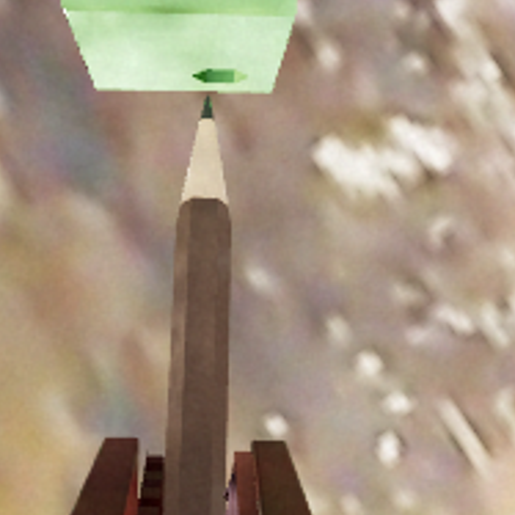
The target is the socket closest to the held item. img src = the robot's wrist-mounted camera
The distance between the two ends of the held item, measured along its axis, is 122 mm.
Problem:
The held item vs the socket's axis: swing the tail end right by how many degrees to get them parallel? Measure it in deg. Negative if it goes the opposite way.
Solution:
1

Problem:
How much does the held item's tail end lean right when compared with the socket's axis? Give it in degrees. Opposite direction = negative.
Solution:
-1

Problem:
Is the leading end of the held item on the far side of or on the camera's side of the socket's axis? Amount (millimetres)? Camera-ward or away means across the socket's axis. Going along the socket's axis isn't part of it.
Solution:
2 mm to the camera's side

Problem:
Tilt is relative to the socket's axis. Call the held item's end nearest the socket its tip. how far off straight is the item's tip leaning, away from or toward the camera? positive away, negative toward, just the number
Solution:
+13°

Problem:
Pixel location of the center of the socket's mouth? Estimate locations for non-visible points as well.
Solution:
(220, 76)

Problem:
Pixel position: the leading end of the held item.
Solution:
(207, 96)

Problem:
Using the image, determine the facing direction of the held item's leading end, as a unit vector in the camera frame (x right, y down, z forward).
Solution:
[0.02, -0.92, 0.40]

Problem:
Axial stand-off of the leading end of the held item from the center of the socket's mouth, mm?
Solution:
3 mm

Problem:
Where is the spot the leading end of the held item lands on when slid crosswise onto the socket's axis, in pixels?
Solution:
(220, 99)

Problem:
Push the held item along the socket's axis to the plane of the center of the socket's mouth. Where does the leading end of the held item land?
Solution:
(208, 72)
